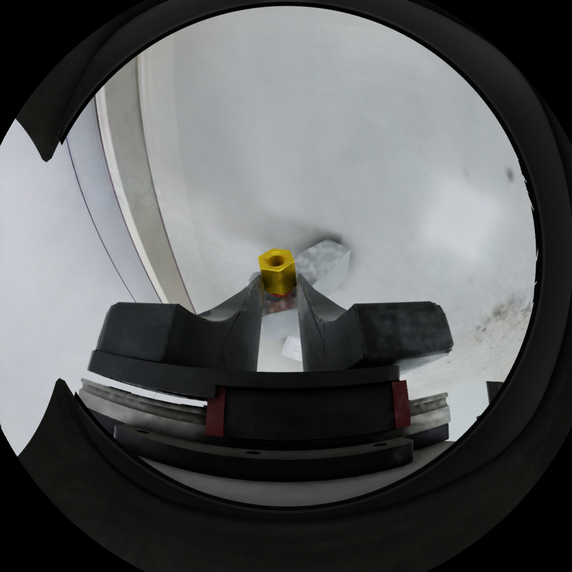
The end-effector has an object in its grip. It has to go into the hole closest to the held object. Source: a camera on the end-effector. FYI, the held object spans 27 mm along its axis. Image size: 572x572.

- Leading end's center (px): (280, 288)
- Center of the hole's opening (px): (273, 288)
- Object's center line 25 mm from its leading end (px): (276, 261)
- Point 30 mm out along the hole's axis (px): (268, 256)
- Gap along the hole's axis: 2.8 mm
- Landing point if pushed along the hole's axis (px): (280, 290)

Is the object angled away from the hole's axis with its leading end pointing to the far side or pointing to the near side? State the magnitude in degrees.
0 degrees
